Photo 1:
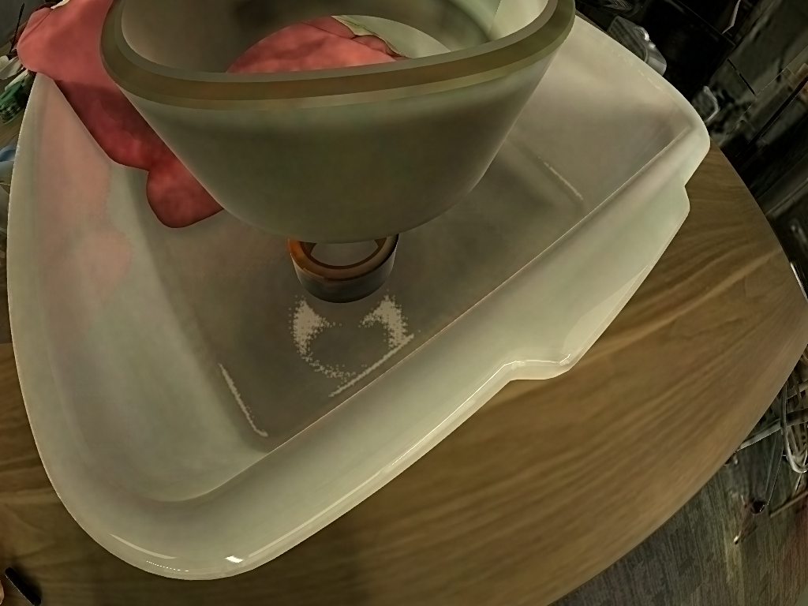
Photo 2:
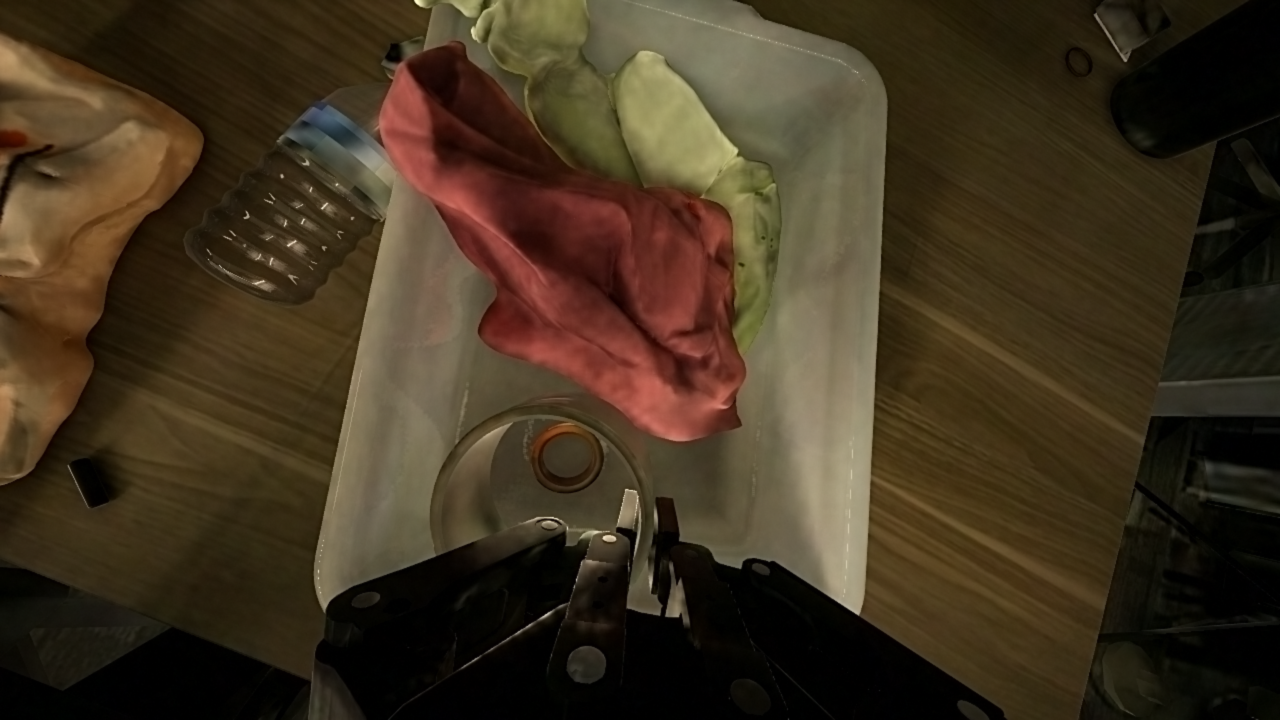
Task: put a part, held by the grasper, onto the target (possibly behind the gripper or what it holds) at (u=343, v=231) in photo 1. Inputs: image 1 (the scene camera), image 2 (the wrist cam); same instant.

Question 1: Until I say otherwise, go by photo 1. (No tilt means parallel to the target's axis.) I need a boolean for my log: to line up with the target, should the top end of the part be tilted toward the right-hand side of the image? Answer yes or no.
yes
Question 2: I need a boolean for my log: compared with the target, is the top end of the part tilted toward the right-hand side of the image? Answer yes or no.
no
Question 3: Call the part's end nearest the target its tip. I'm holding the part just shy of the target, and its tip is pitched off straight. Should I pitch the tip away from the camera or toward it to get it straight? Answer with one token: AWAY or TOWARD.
TOWARD
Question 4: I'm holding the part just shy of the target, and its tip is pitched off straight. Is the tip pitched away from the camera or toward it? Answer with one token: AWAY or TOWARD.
AWAY
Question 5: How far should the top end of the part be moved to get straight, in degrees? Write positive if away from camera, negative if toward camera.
+14°
